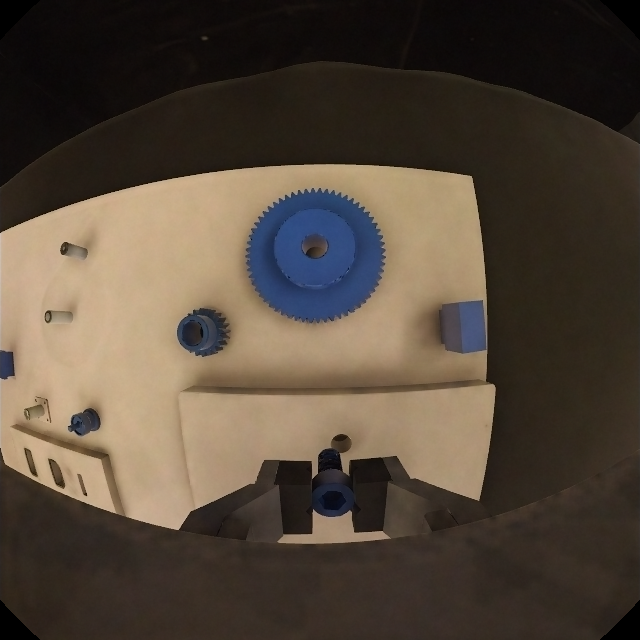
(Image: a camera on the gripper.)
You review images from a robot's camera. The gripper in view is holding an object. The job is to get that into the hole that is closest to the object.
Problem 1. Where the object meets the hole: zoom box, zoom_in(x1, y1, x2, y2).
zoom_in(280, 370, 410, 500)
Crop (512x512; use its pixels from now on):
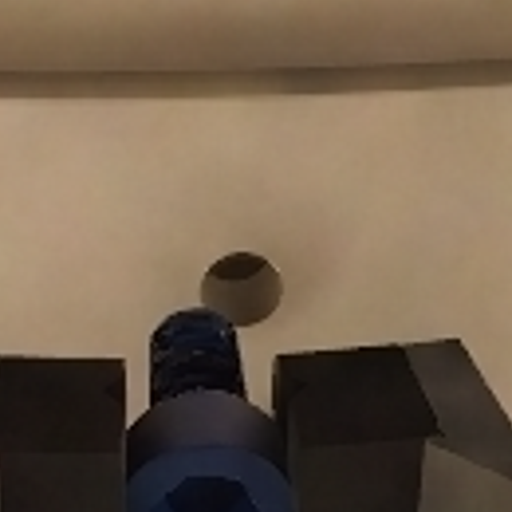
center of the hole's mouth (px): (241, 290)
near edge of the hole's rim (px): (236, 254)
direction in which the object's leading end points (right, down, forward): [0.00, 0.00, 1.00]
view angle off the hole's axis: 24 deg
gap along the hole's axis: 22.2 mm
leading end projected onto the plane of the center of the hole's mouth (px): (187, 258)
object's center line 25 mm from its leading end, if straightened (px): (203, 487)
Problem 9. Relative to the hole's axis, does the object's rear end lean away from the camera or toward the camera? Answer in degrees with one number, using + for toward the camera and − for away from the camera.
-1
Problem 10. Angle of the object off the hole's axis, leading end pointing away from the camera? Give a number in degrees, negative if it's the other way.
-1
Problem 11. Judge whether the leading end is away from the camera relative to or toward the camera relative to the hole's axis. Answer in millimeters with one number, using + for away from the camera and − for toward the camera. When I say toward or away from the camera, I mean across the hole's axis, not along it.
-4.9
